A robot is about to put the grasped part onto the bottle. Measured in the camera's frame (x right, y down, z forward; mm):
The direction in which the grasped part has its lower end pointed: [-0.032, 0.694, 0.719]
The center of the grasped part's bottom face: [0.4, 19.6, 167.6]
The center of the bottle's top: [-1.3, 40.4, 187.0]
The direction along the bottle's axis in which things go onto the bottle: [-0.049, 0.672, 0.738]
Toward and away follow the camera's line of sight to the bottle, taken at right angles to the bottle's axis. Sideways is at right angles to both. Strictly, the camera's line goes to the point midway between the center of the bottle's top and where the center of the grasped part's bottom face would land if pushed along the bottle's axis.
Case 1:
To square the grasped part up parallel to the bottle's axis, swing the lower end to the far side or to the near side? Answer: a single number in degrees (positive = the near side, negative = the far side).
-2

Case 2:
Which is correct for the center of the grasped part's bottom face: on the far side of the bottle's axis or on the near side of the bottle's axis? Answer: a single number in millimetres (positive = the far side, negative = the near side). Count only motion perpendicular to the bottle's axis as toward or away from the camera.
2.3

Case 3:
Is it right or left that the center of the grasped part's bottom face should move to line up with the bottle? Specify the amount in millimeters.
left, 0.2 mm

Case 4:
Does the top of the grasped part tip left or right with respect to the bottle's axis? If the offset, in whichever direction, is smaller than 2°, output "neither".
neither
